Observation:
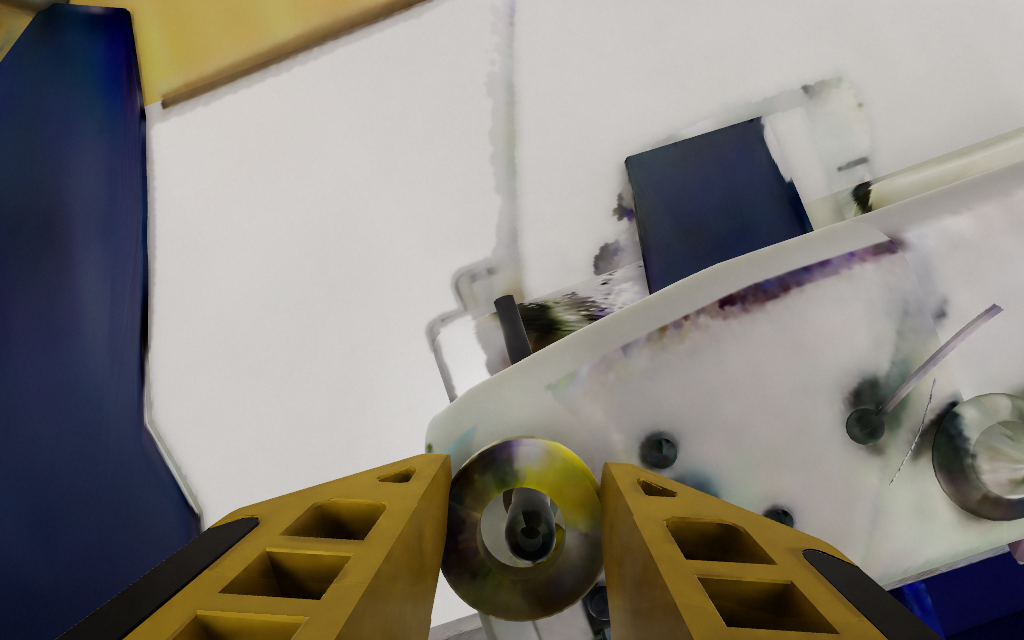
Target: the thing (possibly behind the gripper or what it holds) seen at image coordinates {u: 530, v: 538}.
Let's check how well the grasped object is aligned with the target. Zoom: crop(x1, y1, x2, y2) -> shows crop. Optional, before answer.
crop(390, 400, 630, 640)
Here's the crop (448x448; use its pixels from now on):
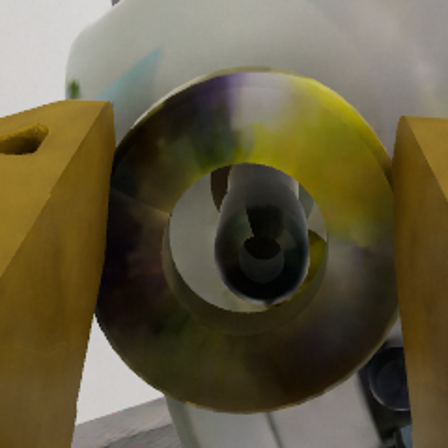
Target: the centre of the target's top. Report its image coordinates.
(262, 258)
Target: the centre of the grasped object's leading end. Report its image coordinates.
(244, 227)
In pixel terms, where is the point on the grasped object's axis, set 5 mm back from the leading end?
(242, 246)
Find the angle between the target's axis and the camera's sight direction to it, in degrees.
24°
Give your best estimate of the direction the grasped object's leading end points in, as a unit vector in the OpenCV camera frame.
[0.05, 0.05, 1.00]
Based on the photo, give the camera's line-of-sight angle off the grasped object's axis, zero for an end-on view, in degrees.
21°
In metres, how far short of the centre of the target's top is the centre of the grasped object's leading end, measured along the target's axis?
0.0023 m
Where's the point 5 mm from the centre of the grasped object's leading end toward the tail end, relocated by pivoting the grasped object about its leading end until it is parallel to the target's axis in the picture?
(242, 246)
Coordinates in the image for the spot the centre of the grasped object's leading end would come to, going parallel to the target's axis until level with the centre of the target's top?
(244, 219)
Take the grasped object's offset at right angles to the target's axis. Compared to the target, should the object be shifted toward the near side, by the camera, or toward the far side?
Toward the far side, 4.3 mm.
